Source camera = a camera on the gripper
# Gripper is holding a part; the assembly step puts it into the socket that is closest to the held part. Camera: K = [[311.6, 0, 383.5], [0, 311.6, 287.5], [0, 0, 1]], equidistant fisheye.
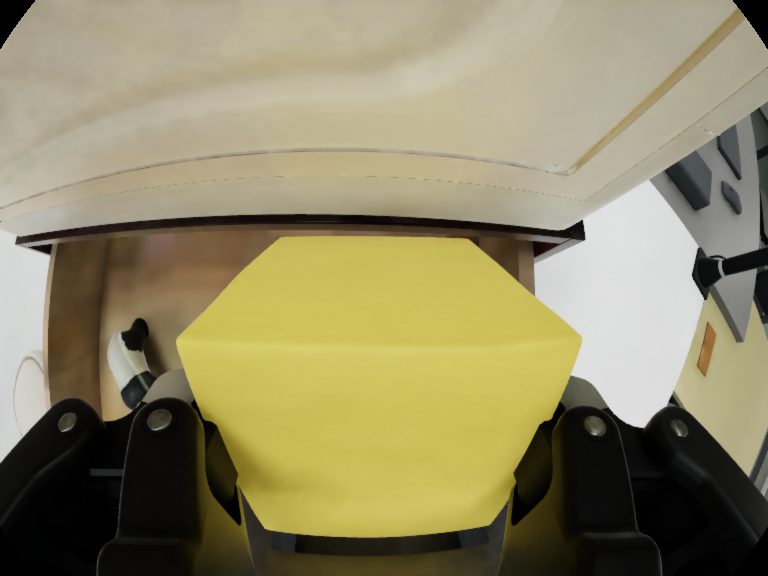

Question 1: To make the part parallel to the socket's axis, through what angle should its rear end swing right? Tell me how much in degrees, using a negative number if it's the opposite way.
-0.3
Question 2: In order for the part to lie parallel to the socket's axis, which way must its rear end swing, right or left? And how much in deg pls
left, 0.3 degrees
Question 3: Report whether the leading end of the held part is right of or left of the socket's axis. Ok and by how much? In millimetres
0 mm
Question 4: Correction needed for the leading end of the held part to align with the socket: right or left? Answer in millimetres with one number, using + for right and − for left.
0
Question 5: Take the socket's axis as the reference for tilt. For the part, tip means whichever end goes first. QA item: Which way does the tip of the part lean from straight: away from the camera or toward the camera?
The tip leans 7.2° away from the camera.
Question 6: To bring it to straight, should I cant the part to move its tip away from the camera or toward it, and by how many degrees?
Tip toward the camera, 7.2°
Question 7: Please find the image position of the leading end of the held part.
[375, 452]
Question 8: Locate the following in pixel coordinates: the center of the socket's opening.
[376, 475]
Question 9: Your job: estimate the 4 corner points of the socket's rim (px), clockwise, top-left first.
[301, 418], [446, 416], [490, 542], [268, 549]
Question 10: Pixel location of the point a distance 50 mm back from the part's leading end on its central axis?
[376, 312]
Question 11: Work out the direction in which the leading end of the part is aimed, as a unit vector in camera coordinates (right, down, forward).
[-0.02, 0.92, 0.38]
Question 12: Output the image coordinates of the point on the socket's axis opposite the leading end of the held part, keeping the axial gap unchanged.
[376, 452]
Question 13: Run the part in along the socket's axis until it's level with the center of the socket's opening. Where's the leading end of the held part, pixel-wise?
[375, 475]
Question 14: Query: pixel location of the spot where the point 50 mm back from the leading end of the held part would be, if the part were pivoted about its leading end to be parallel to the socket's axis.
[375, 302]
